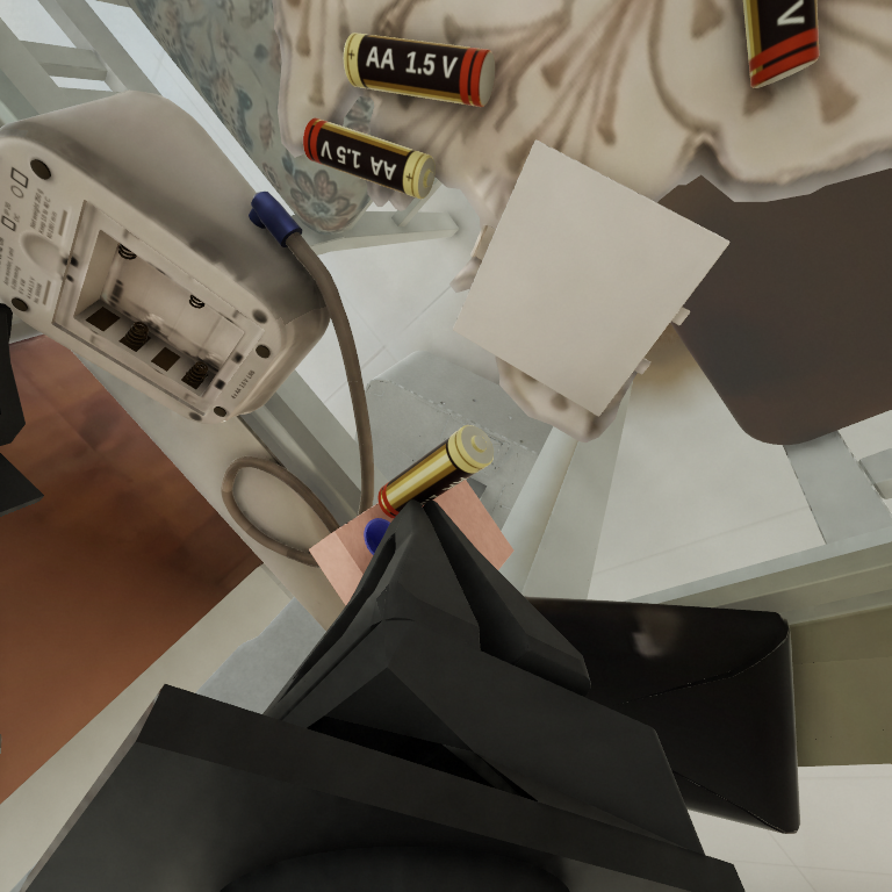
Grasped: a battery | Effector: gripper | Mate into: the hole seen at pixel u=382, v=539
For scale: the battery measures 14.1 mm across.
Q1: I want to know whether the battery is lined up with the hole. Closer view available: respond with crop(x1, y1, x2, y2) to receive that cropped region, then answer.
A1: crop(320, 380, 530, 590)
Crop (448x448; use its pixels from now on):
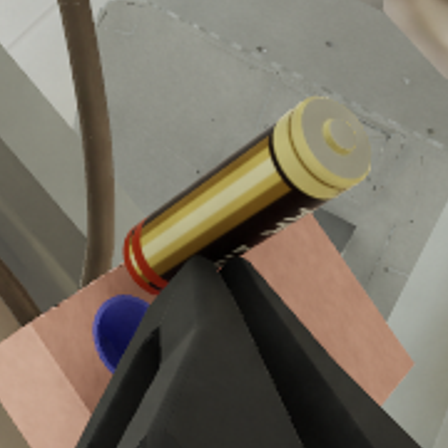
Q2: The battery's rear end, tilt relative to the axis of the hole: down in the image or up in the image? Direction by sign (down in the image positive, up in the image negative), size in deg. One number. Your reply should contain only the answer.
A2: 0
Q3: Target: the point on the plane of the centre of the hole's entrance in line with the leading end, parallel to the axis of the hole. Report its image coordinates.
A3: (113, 289)
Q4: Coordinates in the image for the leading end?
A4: (155, 260)
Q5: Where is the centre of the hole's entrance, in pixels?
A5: (133, 339)
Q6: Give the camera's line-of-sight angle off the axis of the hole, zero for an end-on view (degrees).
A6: 41
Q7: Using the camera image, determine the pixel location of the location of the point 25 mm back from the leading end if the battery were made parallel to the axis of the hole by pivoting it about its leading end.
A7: (247, 198)
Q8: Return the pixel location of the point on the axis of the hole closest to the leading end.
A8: (177, 312)
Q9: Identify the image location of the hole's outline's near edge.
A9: (105, 358)
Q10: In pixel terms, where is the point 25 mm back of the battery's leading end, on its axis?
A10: (239, 203)
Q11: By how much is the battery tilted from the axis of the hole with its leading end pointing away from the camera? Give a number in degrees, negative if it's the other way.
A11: 5
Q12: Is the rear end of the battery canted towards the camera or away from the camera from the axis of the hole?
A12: Towards
